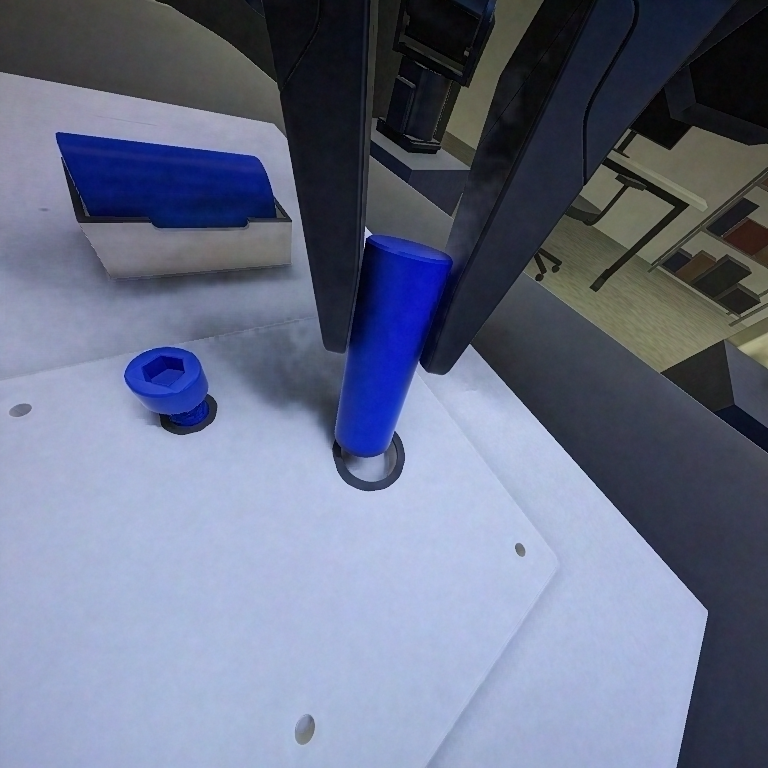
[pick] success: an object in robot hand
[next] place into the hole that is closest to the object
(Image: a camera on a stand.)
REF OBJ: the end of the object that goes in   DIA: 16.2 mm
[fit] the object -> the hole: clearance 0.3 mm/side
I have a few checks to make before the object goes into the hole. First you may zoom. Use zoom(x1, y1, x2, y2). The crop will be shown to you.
zoom(260, 210, 570, 520)
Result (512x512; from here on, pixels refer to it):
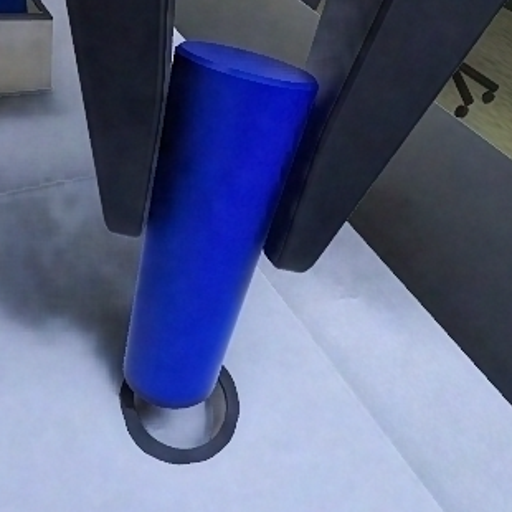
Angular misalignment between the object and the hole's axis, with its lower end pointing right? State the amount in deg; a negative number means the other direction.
4
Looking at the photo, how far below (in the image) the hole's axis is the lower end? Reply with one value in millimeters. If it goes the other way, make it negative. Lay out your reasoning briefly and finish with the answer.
Lower end at (169,372), hole at (182,399)
Gap along the axis ≈ 3.8 mm
Pushed straight in, it lands at (164,381)
Its miss has a component of 15.9 px up in the image
Scale that way ≈ 5.32 px/mm
Offset = 15.9 / 5.32 = 3.0 mm
=> -3.0
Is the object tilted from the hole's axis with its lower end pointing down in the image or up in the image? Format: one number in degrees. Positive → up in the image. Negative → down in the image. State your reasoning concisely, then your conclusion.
Lower end at (169,372)
30 mm back along its center line: (208,221)
If it were straight, that would be at (228,273)
The difference has a component of 57.0 px up in the image
At about 6.03 px/mm, that's 57.0 / 6.03 = 9.5 mm
Its top leans asin(9.5 / 30) = 18° that way, so its lower end points down in the image
=> -18
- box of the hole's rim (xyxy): [134, 355, 227, 448]
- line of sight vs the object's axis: 43 degrees
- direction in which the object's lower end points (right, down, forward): [-0.22, 0.79, 0.58]
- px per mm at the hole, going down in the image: 5.4
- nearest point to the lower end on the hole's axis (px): (187,391)
